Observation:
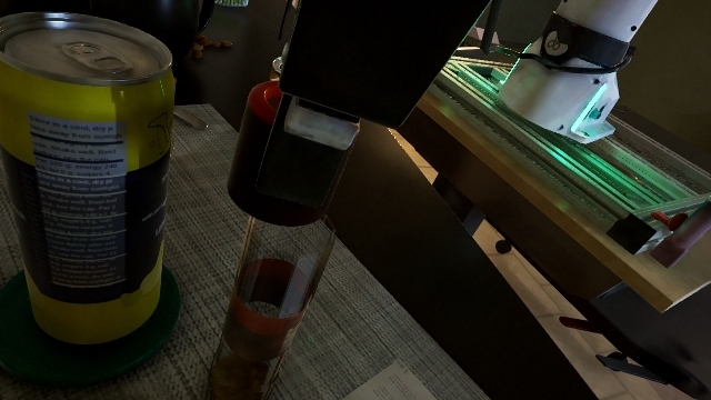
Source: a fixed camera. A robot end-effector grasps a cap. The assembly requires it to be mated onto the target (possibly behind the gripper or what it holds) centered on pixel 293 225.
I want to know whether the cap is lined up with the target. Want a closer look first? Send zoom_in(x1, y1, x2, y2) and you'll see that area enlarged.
zoom_in(180, 100, 410, 330)
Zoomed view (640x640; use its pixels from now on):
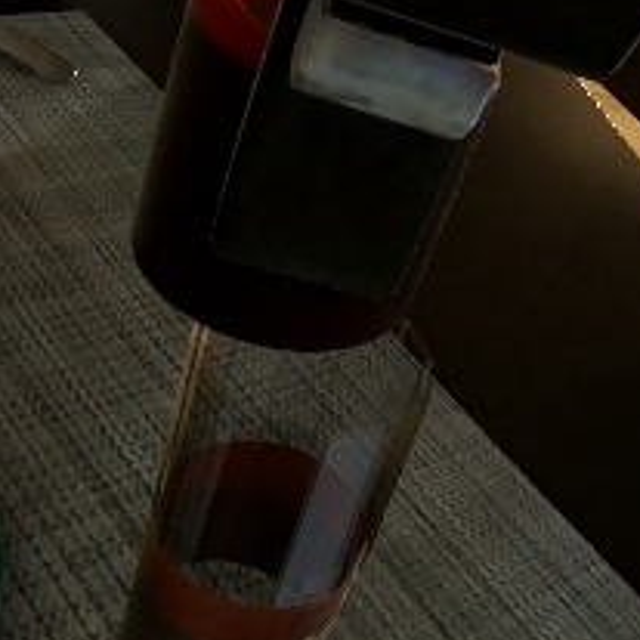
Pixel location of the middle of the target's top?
(316, 348)
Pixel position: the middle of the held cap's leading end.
(276, 257)
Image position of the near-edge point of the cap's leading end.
(247, 346)
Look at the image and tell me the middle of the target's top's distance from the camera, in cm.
15.7 cm
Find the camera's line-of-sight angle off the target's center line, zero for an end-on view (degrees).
49.6°
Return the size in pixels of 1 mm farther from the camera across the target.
4.9
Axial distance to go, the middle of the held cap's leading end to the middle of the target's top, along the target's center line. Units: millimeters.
5.2 mm
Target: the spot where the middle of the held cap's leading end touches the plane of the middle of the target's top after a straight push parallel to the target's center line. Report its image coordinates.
(268, 286)
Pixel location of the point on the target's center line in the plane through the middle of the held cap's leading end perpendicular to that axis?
(325, 319)
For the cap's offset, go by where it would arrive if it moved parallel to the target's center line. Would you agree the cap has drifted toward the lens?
No
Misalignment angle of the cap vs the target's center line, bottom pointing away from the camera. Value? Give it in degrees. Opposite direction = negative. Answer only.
-0.4
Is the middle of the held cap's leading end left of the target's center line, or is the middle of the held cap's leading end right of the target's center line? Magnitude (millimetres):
left, 8.5 mm
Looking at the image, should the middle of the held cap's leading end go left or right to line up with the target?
right
